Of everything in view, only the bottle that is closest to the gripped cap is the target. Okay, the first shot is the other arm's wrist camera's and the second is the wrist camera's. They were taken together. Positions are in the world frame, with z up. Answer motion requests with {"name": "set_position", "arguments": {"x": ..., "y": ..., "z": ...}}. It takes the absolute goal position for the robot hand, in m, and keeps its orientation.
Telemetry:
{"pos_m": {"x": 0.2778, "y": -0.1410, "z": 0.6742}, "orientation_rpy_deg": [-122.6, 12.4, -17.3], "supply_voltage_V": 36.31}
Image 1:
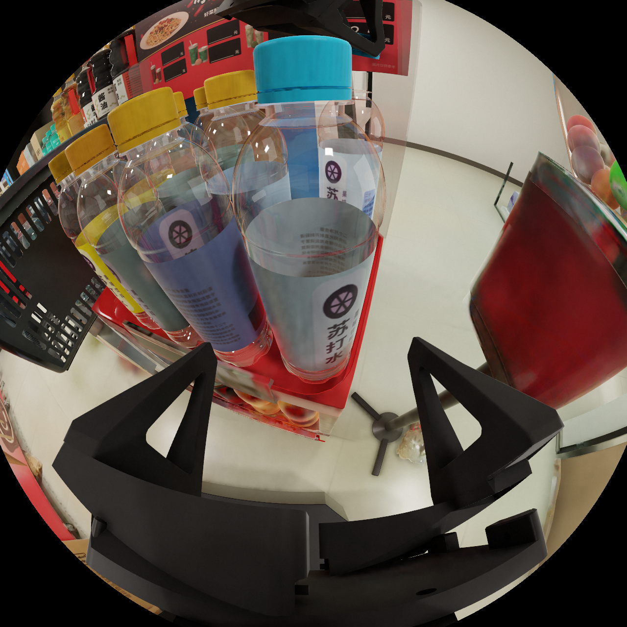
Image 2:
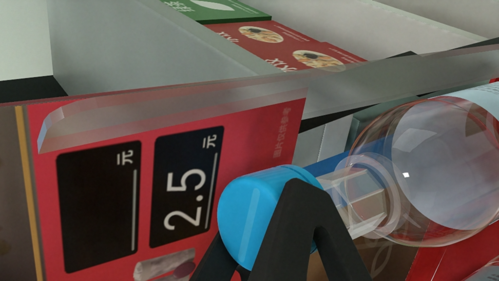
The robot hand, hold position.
{"name": "set_position", "arguments": {"x": 0.2778, "y": -0.1410, "z": 0.6742}}
